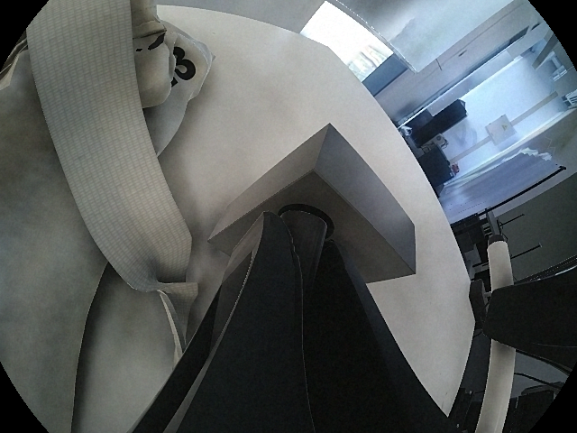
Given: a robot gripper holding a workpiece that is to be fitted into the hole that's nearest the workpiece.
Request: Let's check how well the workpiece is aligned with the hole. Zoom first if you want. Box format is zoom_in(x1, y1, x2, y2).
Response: zoom_in(230, 130, 370, 270)
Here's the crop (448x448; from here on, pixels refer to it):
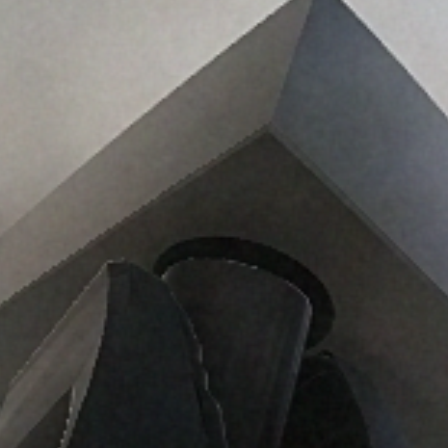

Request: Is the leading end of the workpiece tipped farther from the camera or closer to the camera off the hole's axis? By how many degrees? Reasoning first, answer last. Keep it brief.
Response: If it were straight, the workpiece would be seen about 54° from end-on
It's seen about 66° from end-on
Its tail end leans 66 - 54 = 12° farther from the camera, so its leading end points closer to the camera
Final answer: 12 degrees closer

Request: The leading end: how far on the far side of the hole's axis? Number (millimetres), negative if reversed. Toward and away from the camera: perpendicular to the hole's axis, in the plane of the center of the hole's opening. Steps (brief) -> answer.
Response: Leading end at (237, 296), hole at (241, 301)
Gap along the axis ≈ 3.1 mm
Pushed straight in, it lands at (245, 271)
Its miss has a component of 29.4 px closer to the camera
Scale that way ≈ 6.0 px/mm
Offset = 29.4 / 6.0 = 4.9 mm
Final answer: -4.9
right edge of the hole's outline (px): (330, 330)
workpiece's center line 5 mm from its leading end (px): (224, 344)
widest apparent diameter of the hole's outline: 188 px
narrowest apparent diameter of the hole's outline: 110 px
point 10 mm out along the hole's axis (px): (214, 383)
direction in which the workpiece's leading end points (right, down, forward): [0.27, -0.87, 0.42]
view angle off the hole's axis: 55 degrees
